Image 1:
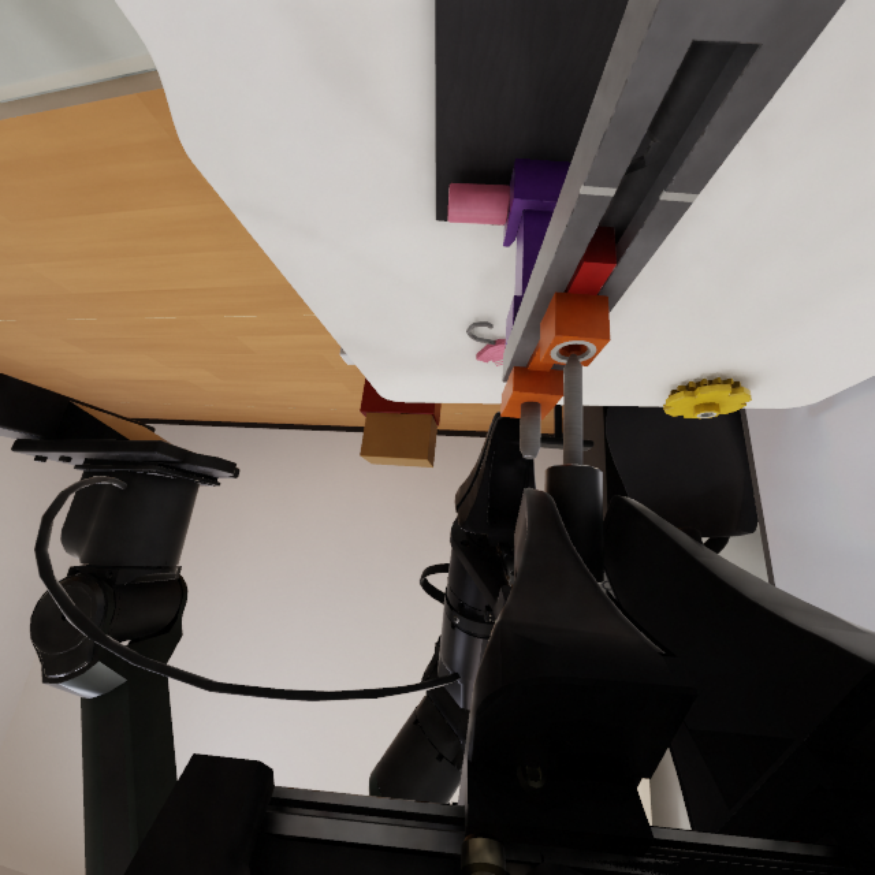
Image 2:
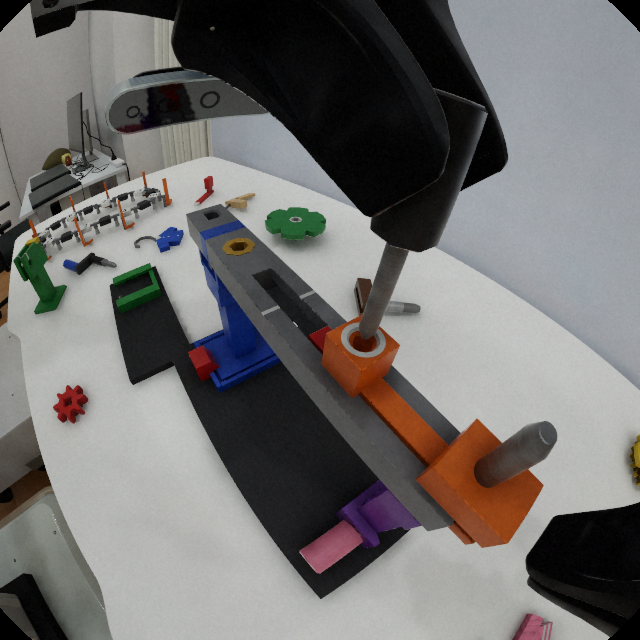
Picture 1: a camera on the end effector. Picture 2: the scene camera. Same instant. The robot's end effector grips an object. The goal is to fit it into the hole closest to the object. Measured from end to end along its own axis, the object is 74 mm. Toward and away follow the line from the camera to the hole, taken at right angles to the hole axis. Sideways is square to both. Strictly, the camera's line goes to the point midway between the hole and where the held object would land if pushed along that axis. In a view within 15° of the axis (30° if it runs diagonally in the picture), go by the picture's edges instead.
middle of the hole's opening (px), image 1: x=572, y=352
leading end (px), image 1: x=573, y=354
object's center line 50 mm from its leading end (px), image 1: x=572, y=499
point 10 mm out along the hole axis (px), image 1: x=573, y=378
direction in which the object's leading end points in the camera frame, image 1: [0.09, -0.97, 0.22]
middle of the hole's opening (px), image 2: x=363, y=339
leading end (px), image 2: x=364, y=337
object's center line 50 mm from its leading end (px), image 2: x=414, y=196
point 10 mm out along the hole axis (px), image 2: x=369, y=317
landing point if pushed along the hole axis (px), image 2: x=363, y=339
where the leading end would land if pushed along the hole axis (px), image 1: x=573, y=352

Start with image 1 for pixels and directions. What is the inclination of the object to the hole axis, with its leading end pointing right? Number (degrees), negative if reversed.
1

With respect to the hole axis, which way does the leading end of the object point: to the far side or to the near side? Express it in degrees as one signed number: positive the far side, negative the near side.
-4

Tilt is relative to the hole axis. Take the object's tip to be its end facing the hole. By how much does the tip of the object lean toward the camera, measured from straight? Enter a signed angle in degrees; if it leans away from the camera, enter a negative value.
4°
